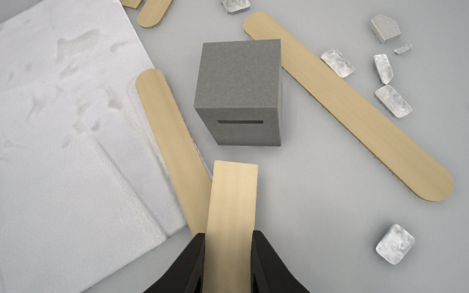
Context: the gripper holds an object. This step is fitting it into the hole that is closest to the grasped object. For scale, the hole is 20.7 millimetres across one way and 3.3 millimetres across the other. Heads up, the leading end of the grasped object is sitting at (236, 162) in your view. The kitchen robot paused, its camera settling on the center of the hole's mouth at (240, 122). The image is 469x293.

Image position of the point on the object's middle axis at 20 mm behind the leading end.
(232, 209)

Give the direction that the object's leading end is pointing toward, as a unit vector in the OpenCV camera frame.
[0.08, -0.94, 0.34]

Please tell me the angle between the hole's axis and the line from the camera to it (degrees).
65

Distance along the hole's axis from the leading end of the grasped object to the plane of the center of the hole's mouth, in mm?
18.9 mm

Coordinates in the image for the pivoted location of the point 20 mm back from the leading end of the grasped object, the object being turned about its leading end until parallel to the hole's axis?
(232, 209)

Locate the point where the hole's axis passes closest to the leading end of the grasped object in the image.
(236, 161)

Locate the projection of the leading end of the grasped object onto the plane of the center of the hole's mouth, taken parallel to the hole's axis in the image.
(239, 123)

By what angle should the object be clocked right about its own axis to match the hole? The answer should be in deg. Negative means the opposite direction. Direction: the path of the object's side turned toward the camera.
-15

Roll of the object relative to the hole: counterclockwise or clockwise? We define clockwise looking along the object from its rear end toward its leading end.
Clockwise

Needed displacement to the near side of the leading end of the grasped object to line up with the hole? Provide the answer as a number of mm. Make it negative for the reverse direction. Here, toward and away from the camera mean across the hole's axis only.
1.7

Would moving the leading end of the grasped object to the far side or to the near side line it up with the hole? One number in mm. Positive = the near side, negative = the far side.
1.7
